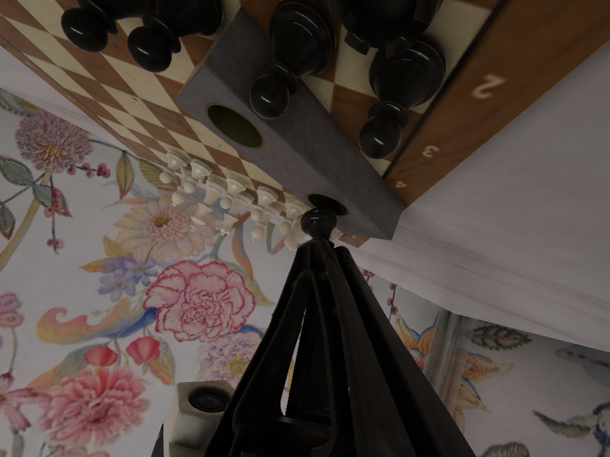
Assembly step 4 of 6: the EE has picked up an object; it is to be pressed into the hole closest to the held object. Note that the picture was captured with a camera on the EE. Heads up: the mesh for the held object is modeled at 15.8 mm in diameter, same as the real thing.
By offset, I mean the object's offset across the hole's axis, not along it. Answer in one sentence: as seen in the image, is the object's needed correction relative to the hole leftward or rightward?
Its needed correction is rightward.
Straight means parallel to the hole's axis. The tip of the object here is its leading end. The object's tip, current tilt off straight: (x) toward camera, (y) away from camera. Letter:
y
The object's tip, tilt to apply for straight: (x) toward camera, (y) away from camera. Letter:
x
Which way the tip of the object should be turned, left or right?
It should be turned to the right.
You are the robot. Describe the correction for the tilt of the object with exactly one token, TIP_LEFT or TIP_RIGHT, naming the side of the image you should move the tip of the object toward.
TIP_RIGHT
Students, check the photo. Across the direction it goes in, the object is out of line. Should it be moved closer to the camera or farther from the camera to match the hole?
Closer
